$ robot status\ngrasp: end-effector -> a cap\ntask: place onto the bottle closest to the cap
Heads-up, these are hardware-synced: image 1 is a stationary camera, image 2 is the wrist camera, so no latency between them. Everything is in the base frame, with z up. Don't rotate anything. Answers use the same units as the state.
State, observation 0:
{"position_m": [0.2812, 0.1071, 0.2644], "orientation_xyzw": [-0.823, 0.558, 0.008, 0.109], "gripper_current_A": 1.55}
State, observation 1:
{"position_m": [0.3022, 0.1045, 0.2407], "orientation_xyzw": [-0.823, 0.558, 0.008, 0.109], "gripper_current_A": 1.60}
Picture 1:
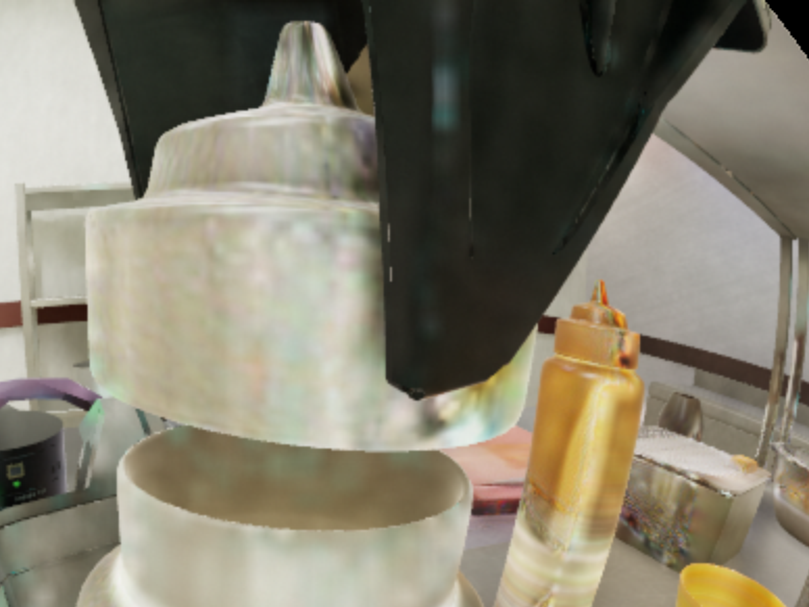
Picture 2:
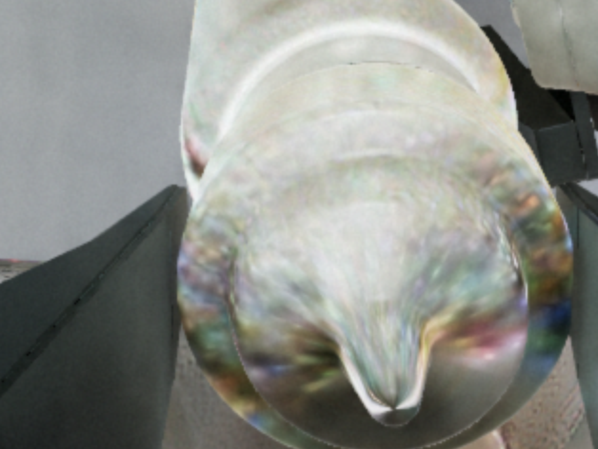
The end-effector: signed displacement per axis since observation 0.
[0.0210, -0.0026, -0.0237]
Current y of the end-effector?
0.1045
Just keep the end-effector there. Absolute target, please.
[0.3022, 0.1045, 0.2407]
